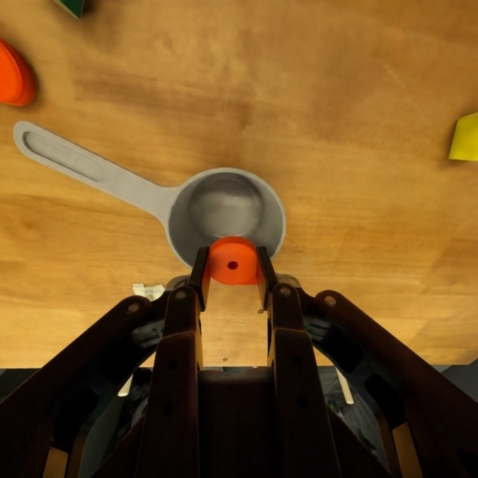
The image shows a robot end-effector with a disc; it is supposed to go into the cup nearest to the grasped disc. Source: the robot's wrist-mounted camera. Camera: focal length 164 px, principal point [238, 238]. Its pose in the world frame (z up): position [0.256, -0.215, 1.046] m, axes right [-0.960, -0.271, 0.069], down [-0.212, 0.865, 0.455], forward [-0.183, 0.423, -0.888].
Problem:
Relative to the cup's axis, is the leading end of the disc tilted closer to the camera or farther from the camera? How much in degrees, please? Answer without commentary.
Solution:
closer, 4 deg
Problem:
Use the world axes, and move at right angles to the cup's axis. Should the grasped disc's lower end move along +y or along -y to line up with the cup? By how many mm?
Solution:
-y, 15 mm
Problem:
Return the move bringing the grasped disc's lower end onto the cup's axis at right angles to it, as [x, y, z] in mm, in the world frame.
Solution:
[8.2, -15.4, 0.0]
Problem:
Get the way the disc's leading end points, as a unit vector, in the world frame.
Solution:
[-0.01, -0.07, -1.00]
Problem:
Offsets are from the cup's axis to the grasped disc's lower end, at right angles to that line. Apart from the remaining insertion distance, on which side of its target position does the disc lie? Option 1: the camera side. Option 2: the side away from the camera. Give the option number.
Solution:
2
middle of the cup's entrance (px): [227, 233]
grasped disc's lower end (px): [233, 257]
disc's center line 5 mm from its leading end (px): [233, 261]
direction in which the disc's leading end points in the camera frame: [-0.04, -0.51, 0.86]
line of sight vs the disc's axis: 37 deg
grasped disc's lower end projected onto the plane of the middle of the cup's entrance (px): [232, 253]
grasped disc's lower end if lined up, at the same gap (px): [227, 236]
